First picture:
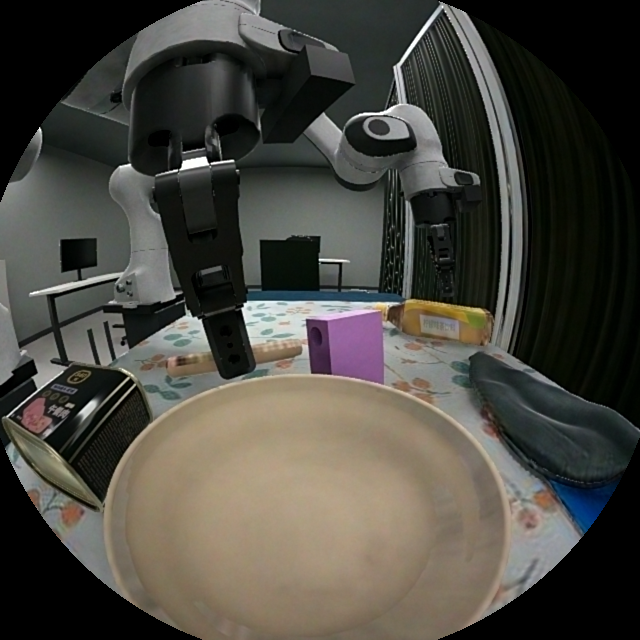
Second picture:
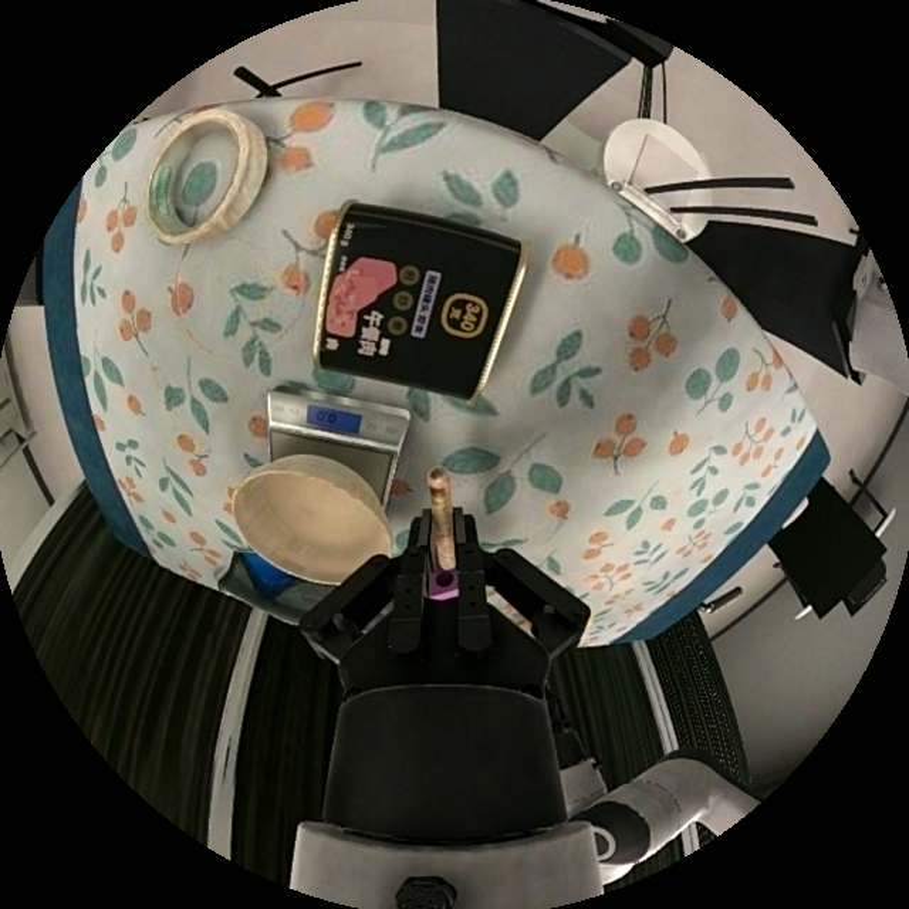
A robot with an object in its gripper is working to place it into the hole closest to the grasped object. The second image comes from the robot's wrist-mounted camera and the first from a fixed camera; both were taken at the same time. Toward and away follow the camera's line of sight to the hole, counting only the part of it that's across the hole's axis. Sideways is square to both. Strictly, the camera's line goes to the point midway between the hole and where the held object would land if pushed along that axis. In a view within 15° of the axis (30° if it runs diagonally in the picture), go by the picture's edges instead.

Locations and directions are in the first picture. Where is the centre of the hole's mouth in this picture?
(316,336)
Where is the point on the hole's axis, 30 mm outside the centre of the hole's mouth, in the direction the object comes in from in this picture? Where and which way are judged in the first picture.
(274,345)
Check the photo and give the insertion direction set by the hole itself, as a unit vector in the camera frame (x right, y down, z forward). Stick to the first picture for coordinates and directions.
[0.81, -0.14, 0.57]
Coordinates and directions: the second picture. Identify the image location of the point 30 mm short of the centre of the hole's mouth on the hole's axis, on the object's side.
(433,556)
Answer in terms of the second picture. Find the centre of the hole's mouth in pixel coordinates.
(444,579)
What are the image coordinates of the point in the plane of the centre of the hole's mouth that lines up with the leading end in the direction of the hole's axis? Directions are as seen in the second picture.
(451,571)
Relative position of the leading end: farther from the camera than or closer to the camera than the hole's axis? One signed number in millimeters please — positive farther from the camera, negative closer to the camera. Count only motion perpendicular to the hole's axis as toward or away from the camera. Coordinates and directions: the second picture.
+4.7
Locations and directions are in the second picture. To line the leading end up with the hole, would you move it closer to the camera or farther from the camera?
Closer
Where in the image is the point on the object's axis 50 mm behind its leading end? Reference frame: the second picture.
(443,516)
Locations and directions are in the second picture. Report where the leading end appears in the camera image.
(448,564)
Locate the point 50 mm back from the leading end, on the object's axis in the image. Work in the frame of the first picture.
(223,359)
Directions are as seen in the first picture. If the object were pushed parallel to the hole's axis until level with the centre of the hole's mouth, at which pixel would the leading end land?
(311,343)
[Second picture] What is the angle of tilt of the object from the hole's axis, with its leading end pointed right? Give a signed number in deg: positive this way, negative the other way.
-9.8
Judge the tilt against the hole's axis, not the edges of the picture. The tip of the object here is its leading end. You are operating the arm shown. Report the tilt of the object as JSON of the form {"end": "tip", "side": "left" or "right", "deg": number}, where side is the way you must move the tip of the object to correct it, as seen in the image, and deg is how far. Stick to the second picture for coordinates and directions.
{"end": "tip", "side": "right", "deg": 9.8}
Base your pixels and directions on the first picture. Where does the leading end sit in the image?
(300,346)
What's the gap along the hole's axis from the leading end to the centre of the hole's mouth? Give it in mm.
9.0 mm
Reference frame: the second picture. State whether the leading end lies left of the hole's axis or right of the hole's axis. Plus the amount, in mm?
Right, 7.2 mm
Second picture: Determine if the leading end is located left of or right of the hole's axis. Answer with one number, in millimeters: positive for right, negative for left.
+7.2
